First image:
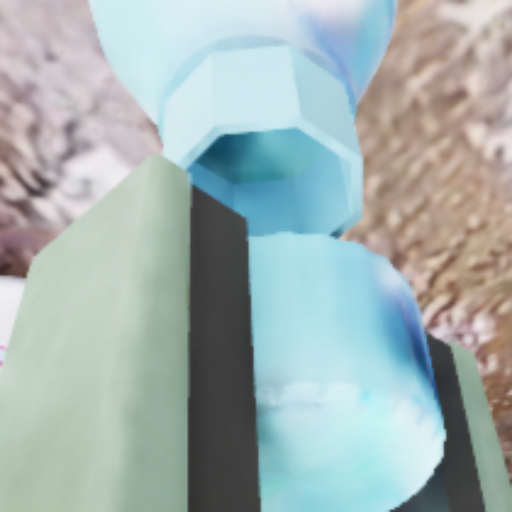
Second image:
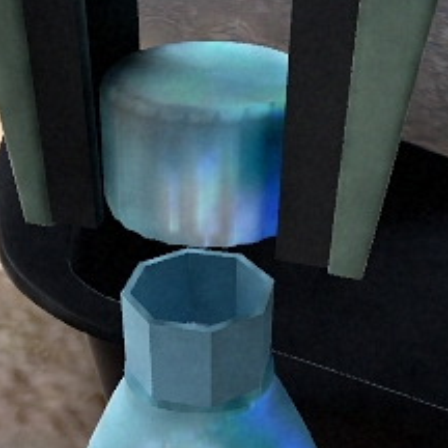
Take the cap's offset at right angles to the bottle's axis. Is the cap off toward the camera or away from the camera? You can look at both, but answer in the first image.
away from the camera
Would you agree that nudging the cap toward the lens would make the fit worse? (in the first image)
No
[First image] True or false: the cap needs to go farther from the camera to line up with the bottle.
False
